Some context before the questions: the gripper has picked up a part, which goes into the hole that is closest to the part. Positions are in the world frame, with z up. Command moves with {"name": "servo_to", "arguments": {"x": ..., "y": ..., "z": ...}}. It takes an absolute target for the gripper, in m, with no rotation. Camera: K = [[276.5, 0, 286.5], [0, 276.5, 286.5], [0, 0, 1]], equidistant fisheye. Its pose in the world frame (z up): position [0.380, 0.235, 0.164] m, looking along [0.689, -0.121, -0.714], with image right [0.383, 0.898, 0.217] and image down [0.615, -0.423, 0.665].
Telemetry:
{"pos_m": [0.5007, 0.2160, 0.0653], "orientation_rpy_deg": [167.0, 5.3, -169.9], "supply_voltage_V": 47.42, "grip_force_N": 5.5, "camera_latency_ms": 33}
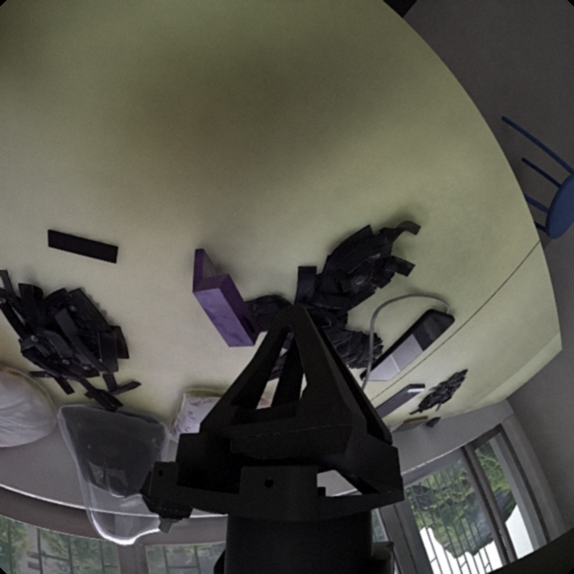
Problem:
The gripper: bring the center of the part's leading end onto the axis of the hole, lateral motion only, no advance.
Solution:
{"name": "servo_to", "arguments": {"x": 0.4950, "y": 0.2151, "z": 0.0675}}
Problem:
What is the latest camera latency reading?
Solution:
33 ms
